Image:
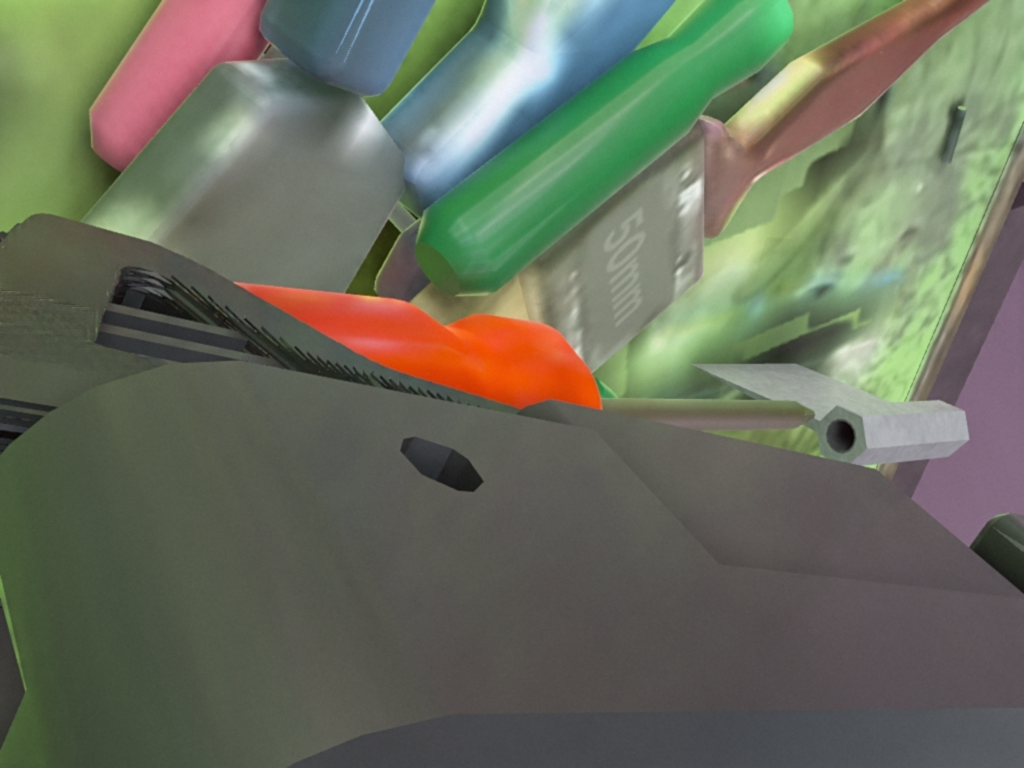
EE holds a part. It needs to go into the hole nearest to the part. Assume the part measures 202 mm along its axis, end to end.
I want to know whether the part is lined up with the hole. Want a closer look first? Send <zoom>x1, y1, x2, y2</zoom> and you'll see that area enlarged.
<zoom>720, 350, 890, 520</zoom>
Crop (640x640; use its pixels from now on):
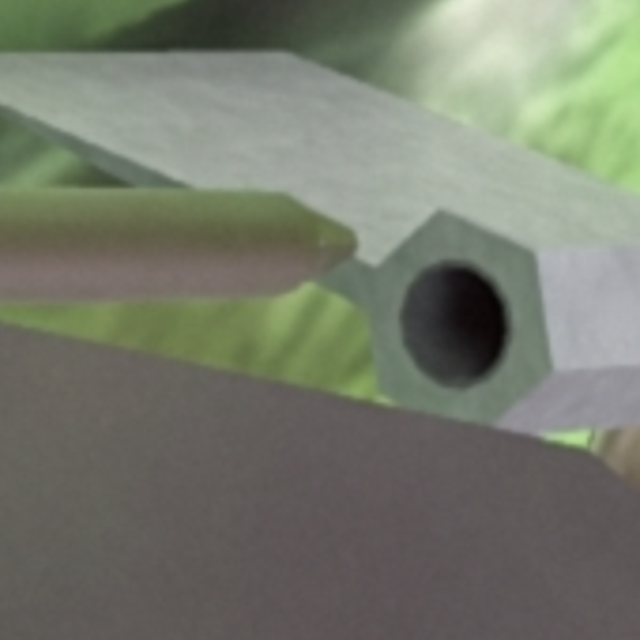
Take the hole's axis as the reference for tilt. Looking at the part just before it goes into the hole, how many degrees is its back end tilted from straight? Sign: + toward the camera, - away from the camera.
+8.9°
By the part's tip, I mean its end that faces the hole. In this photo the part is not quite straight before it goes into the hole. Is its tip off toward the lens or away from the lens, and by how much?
Away from the lens, 8.9°
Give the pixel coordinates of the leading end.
(343, 243)
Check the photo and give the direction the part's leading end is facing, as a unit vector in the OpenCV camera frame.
[0.64, 0.01, 0.77]
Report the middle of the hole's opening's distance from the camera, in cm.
27.3 cm
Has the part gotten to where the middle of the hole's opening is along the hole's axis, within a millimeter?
no
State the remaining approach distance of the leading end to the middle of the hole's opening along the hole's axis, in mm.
11 mm
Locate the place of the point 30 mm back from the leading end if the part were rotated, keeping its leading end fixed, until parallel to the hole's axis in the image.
(12, 260)
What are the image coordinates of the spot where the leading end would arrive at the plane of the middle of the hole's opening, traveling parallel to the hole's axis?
(452, 237)
